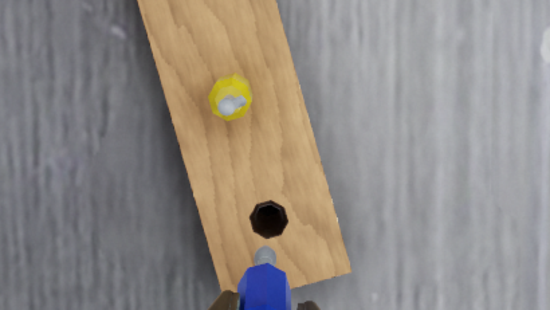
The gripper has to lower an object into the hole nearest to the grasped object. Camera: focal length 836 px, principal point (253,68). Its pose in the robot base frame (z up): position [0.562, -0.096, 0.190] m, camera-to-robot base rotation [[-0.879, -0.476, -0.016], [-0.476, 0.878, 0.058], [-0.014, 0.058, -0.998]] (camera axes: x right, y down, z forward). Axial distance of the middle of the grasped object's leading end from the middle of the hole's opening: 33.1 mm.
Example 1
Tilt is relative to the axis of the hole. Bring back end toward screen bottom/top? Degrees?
Toward screen top, 8.1°

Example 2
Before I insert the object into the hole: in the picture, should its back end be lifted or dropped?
Lifted

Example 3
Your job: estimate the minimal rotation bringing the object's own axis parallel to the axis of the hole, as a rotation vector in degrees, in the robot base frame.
[8, 3, 0]

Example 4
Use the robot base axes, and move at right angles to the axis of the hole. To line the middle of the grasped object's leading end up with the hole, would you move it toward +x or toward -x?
-x

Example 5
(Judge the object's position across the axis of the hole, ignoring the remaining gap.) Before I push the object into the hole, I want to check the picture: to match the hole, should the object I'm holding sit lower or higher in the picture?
lower

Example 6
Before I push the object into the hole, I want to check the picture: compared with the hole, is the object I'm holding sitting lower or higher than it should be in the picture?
higher

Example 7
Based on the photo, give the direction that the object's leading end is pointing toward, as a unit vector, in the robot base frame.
[0.05, -0.13, -0.99]

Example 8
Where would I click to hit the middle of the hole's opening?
(268,219)

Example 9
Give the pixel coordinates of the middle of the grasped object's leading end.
(265,248)

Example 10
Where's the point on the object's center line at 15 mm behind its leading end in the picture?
(264,281)

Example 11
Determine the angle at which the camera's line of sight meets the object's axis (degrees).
23.6

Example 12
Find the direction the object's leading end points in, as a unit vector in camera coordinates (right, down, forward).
[0.03, -0.20, 0.98]

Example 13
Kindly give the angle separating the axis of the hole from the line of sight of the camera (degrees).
13.6

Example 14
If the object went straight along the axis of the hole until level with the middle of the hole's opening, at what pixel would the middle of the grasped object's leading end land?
(265,211)
